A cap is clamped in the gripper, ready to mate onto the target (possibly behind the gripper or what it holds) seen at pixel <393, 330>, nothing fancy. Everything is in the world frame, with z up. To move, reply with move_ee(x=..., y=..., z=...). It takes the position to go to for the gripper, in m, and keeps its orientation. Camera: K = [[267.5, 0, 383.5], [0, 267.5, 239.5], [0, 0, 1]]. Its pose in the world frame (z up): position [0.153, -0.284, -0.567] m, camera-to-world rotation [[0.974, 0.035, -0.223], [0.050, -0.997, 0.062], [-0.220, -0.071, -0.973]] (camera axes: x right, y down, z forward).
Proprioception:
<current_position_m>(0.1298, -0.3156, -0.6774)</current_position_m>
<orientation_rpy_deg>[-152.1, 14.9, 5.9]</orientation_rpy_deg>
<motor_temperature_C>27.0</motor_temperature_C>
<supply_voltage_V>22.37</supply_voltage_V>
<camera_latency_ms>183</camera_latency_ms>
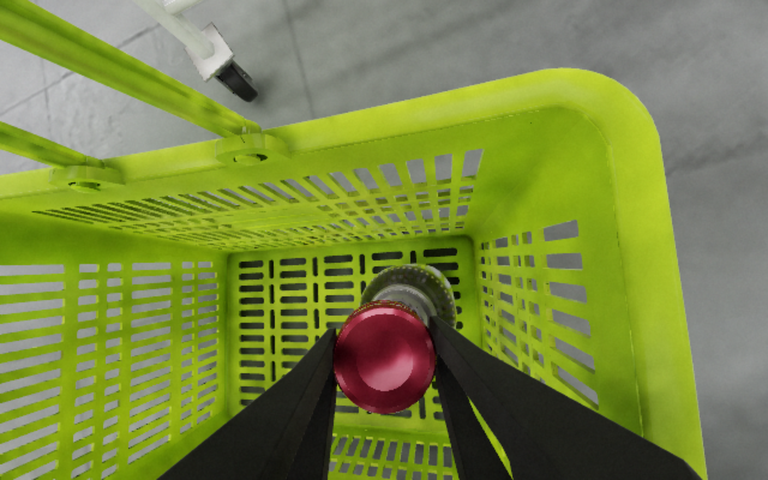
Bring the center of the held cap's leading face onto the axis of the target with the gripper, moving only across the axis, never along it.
move_ee(x=0.1299, y=-0.3152, z=-0.6774)
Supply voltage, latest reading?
22.37 V
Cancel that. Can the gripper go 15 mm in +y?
move_ee(x=0.1298, y=-0.3006, z=-0.6774)
